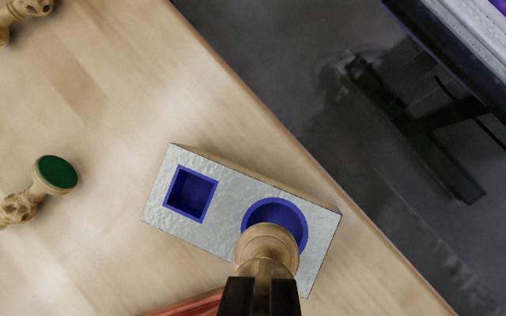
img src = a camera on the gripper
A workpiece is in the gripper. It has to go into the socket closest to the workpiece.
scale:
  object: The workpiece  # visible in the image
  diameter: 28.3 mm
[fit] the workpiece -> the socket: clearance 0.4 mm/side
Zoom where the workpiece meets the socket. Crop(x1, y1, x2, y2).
crop(170, 116, 370, 316)
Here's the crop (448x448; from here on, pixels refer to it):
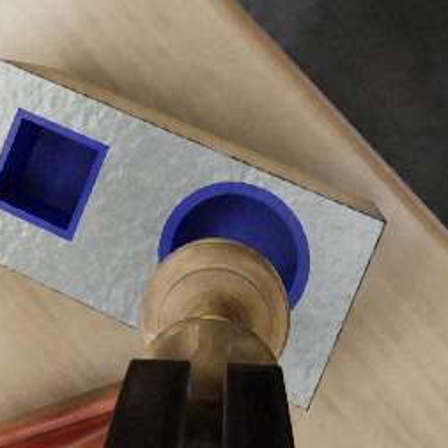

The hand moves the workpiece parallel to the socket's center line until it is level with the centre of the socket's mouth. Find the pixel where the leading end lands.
[229, 281]

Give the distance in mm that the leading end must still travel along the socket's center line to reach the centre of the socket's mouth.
Hard to tell when looking along the axis: about 21 to 39 mm. A side view would settle it.

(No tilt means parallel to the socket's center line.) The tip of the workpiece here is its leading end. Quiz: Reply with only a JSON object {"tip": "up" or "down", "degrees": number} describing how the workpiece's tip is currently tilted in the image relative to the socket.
{"tip": "up", "degrees": 2}

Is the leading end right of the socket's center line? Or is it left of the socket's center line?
left

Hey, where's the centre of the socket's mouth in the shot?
[232, 258]

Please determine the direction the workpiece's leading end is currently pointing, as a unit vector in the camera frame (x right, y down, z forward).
[0.06, -0.01, 1.00]

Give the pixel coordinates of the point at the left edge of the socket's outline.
[169, 255]

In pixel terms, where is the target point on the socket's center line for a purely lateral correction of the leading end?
[219, 281]

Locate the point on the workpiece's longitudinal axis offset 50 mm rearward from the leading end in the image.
[208, 421]

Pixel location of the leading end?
[215, 308]

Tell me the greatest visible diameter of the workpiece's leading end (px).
145 px

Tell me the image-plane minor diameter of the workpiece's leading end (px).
142 px

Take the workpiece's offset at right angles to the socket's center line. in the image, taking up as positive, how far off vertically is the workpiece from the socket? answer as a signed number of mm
-5.4 mm

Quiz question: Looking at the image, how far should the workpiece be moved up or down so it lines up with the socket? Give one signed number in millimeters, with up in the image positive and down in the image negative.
+5.4 mm

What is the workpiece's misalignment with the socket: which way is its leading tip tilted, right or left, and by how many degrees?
Left, 7 degrees
